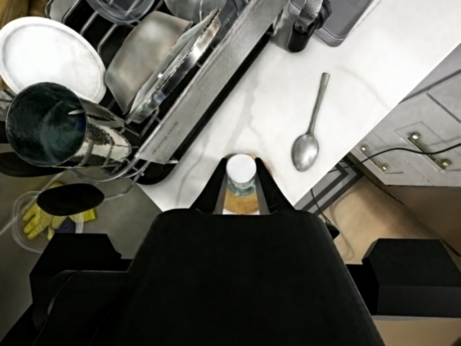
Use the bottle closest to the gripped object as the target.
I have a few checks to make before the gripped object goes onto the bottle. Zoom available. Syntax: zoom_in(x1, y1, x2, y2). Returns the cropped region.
zoom_in(200, 110, 300, 210)
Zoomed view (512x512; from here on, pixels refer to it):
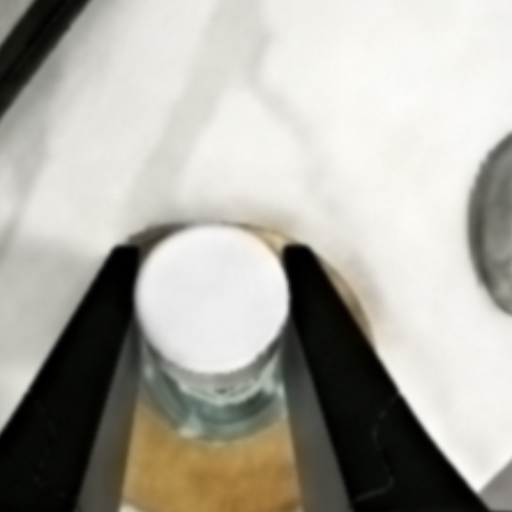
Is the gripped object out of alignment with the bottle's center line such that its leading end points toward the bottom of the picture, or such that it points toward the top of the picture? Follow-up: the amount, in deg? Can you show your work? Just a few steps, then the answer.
Leading end at (212, 321)
20 mm back along its center line: (210, 298)
If it were straight, that would be at (210, 315)
The difference has a component of 17.2 px toward the top of the picture
At about 6.93 px/mm, that's 17.2 / 6.93 = 2.5 mm
Its upper end leans asin(2.5 / 20) = 7° that way, so its leading end points toward the bottom of the picture
Answer: Down, 7°
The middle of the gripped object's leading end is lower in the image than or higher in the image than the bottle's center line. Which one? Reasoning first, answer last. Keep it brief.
Leading end at (212, 321), bottle at (219, 351)
Gap along the axis ≈ 2.4 mm
Pushed straight on, it lands at (212, 322)
Its miss has a component of 29.4 px toward the top of the picture
Scale that way ≈ 6.01 px/mm
Offset = 29.4 / 6.01 = 4.9 mm
Answer: Higher
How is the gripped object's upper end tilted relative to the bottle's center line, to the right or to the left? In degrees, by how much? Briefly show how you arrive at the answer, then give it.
Leading end at (212, 321)
20 mm back along its center line: (210, 298)
If it were straight, that would be at (210, 315)
The difference has a component of 0.7 px to the right
At about 6.95 px/mm, that's 0.7 / 6.95 = 0.1 mm
Its upper end leans asin(0.1 / 20) = 0° that way
Answer: 0°
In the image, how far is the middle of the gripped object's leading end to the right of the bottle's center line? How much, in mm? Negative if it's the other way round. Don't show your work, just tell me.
-1.1
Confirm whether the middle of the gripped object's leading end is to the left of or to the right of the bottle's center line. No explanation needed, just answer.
Left
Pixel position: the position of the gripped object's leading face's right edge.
(283, 321)
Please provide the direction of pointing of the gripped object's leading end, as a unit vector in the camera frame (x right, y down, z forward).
[0.07, 0.17, 0.98]
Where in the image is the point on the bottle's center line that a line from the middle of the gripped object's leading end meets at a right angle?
(219, 351)
